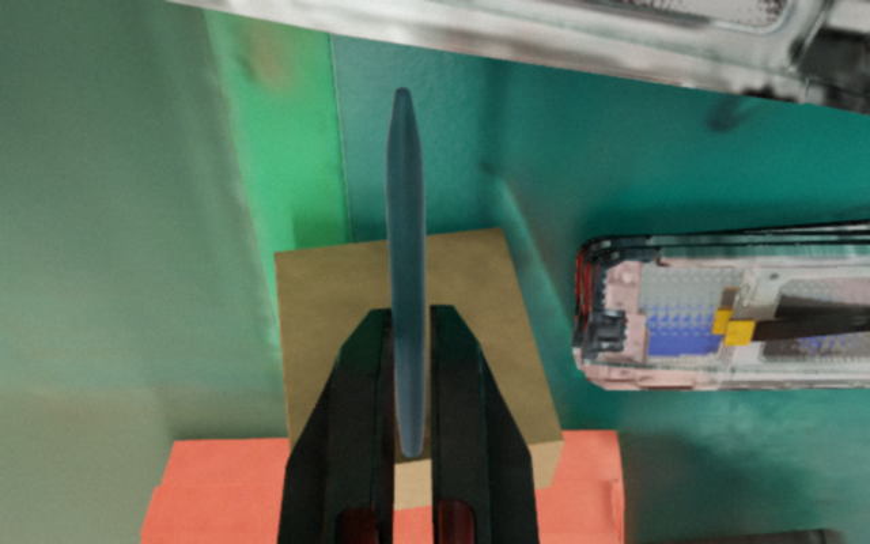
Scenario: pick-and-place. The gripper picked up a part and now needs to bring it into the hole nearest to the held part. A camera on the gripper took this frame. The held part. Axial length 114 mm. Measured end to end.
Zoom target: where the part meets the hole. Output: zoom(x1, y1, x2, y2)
zoom(340, 350, 510, 520)
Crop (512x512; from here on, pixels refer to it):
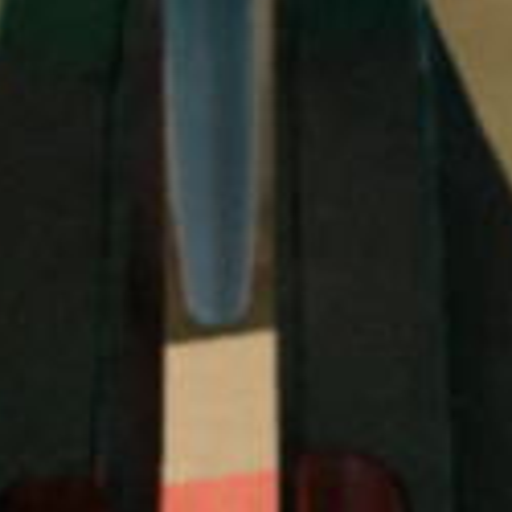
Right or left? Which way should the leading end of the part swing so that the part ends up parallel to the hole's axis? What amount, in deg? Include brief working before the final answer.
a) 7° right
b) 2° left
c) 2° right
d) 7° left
Leading end at (217, 304)
30 mm back along its center line: (212, 111)
If it were straight, that would be at (222, 118)
The difference has a component of 10.7 px left
At about 13.44 px/mm, that's 10.7 / 13.44 = 0.8 mm
Its tail end leans asin(0.8 / 30) = 2° that way, so its leading end points right
So: b
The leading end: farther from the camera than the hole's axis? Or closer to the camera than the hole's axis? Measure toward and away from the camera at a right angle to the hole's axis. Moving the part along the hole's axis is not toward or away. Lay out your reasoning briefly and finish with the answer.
Leading end at (217, 304), hole at (218, 249)
Gap along the axis ≈ 2.7 mm
Pushed straight in, it lands at (216, 318)
Its miss has a component of 69.0 px closer to the camera
Scale that way ≈ 10.69 px/mm
Offset = 69.0 / 10.69 = 6.5 mm
So: Closer
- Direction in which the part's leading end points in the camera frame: [-0.01, 0.63, 0.77]
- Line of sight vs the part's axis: 28°
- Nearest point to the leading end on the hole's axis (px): (219, 234)
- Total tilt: 2°
